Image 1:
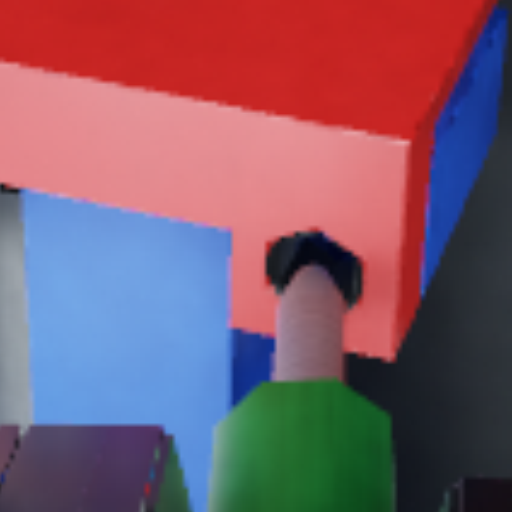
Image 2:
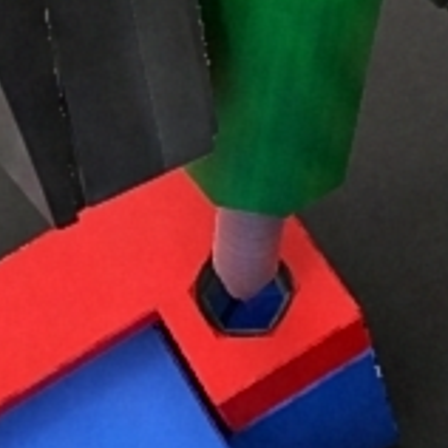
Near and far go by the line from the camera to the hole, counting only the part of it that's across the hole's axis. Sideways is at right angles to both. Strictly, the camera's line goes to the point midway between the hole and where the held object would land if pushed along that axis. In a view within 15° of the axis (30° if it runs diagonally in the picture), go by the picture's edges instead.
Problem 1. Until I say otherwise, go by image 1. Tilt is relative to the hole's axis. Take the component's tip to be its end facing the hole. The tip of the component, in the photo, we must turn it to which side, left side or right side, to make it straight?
right
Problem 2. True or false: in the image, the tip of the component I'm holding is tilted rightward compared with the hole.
False
